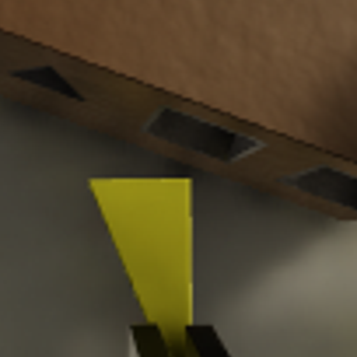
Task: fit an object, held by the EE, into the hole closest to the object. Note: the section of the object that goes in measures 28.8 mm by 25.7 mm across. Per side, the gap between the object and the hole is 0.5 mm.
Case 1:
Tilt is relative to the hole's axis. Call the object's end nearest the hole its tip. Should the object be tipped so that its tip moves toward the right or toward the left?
Its tip should move toward the right.

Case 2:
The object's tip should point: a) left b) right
b

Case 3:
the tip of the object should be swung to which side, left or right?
right

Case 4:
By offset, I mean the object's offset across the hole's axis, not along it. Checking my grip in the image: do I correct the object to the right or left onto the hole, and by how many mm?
Right, 10.6 mm

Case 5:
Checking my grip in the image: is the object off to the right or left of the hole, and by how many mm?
Left, 10.6 mm

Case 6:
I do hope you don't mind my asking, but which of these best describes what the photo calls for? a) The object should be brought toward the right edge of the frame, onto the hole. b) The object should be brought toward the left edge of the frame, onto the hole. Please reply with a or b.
a
